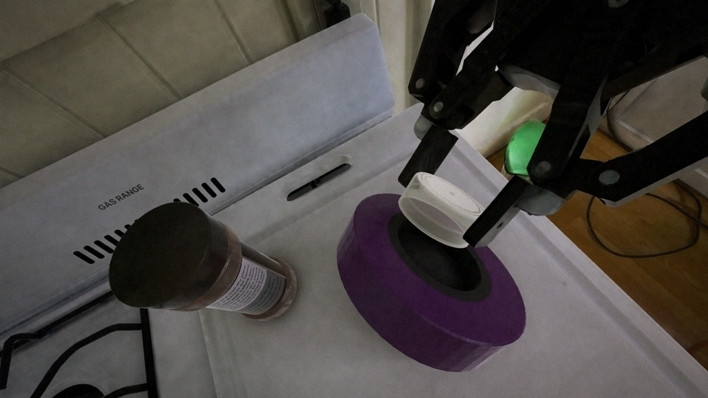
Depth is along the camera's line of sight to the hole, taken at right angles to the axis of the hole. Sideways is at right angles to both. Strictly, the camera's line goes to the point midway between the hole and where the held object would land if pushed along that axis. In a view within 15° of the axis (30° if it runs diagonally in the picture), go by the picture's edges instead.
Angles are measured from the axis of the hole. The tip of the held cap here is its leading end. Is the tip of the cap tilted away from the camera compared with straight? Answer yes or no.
no
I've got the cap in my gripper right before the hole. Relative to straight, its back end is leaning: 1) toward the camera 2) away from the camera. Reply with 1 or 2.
2
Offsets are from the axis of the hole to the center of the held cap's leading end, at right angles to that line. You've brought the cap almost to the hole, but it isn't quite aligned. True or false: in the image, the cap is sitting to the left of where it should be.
True
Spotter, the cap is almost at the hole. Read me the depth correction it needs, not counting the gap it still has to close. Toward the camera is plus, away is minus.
+13.6 mm
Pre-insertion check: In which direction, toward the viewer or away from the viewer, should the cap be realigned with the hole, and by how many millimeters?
Toward the viewer, 13.6 mm
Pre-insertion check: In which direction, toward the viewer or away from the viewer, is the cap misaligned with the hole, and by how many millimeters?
Away from the viewer, 13.6 mm
